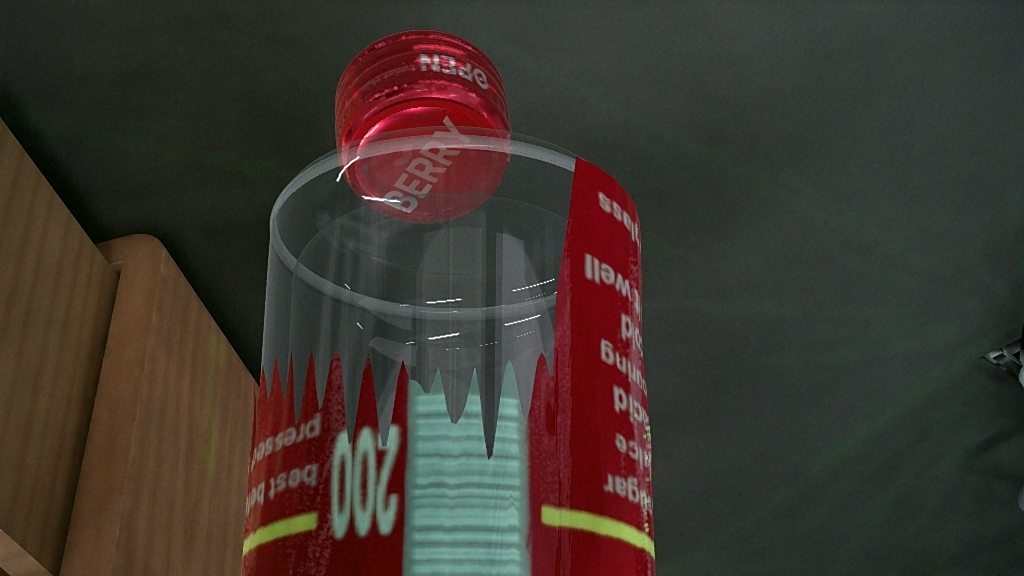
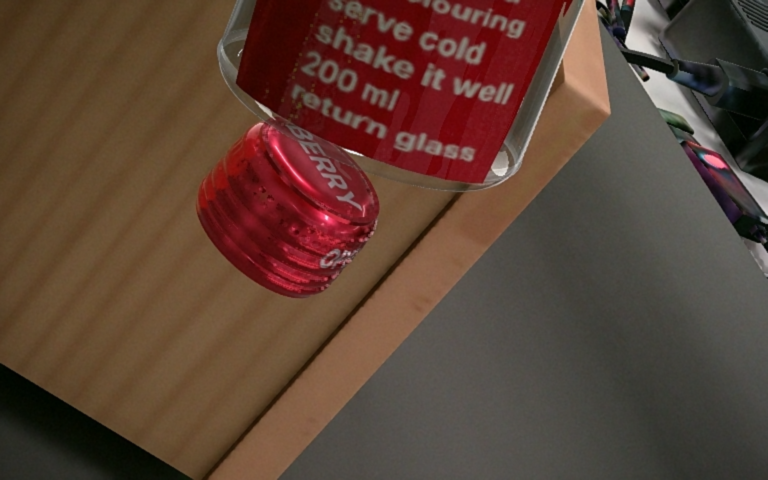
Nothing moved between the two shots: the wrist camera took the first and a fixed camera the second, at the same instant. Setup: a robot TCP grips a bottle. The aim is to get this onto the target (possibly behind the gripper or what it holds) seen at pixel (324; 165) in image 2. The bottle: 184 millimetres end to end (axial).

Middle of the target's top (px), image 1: [427, 168]
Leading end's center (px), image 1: [455, 213]
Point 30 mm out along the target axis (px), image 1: [438, 307]
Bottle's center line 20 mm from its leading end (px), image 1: [453, 336]
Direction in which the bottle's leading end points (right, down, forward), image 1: [-0.01, -0.90, 0.44]
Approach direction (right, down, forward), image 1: [-0.10, -0.71, 0.69]
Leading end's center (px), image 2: [361, 126]
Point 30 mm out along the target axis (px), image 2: [434, 38]
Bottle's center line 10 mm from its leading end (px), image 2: [382, 72]
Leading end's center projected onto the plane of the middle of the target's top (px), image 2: [320, 173]
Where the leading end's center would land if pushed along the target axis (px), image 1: [450, 165]
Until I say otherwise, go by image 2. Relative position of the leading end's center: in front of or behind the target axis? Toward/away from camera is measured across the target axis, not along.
In front
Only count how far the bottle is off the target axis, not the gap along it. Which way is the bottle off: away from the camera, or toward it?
toward
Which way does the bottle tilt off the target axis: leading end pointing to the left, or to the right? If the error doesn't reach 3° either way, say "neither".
Right
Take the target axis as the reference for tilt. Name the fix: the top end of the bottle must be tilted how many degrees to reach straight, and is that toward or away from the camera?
4 degrees toward the camera
